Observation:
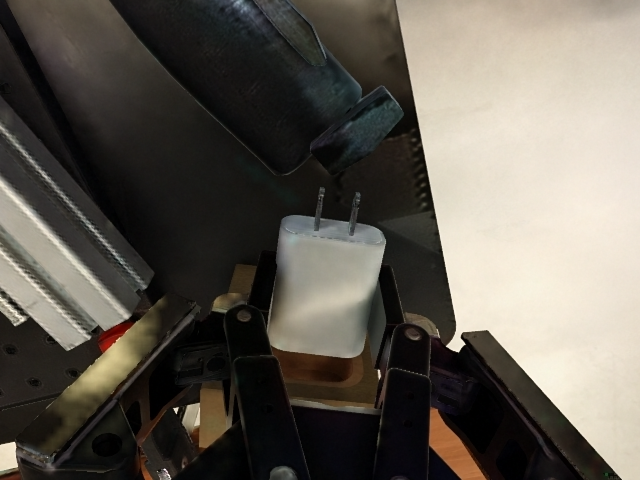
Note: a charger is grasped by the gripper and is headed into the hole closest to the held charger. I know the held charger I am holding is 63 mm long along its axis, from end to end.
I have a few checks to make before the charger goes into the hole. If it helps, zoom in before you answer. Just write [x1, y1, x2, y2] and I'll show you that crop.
[120, 140, 460, 480]
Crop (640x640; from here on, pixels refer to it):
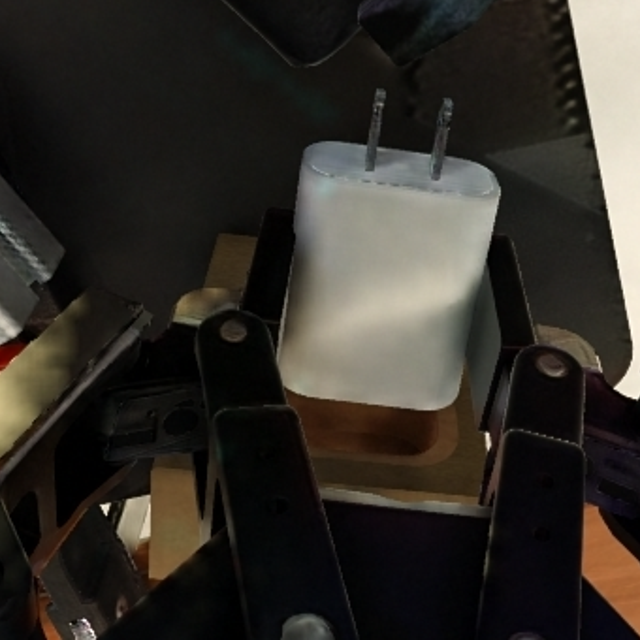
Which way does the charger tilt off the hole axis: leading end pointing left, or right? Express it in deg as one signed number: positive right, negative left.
-1
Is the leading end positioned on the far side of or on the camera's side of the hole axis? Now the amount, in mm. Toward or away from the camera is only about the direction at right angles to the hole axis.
4.0 mm to the camera's side
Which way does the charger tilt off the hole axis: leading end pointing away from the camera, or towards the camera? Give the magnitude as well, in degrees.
7° towards
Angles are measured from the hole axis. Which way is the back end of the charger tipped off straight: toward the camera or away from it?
The back end is tipped away from the camera.
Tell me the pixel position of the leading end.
x=366, y=374
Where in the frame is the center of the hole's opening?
x=350, y=412
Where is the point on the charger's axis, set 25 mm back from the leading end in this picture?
x=384, y=269
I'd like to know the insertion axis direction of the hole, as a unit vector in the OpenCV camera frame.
[-0.13, 0.88, 0.46]
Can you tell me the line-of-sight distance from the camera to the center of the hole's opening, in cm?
22.0 cm
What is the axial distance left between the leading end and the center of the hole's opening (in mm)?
14.4
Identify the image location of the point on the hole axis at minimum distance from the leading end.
x=358, y=361
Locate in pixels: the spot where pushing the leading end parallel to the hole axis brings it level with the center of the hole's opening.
x=358, y=425
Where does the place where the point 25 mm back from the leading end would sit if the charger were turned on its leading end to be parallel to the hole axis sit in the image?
x=381, y=276
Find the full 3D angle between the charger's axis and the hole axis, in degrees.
7
